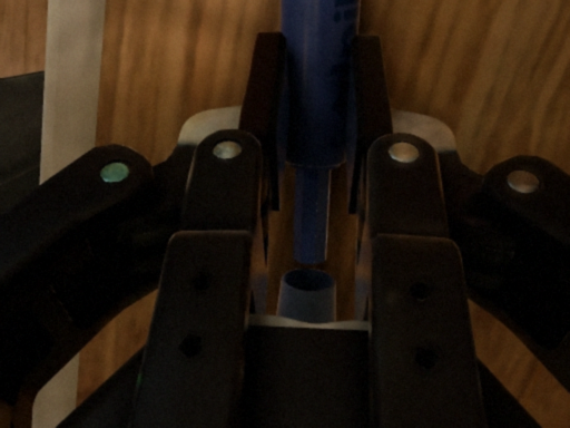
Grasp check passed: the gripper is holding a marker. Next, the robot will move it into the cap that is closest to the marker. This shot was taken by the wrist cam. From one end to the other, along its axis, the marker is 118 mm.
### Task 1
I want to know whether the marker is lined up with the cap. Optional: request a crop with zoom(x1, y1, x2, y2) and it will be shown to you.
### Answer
zoom(210, 140, 440, 370)
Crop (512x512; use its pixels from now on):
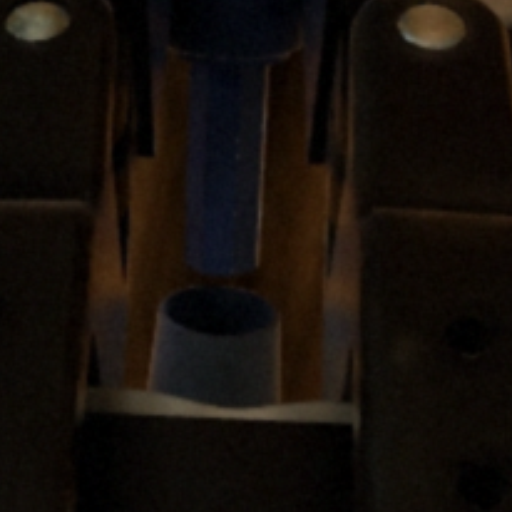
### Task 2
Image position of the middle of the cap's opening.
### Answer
(219, 310)
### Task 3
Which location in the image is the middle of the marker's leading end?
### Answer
(221, 260)
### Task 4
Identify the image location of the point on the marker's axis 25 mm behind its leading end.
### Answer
(230, 54)
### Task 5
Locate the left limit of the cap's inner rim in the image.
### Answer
(164, 305)
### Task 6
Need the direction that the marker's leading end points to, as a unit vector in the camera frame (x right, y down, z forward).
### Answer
[-0.02, 0.94, 0.33]
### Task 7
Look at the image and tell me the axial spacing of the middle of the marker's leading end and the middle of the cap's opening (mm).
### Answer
7.3 mm
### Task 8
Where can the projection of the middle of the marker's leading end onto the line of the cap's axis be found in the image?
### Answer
(223, 254)
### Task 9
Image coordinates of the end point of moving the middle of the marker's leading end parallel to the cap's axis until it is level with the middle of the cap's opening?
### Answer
(218, 316)
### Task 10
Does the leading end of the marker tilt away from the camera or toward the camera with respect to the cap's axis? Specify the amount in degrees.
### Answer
0°
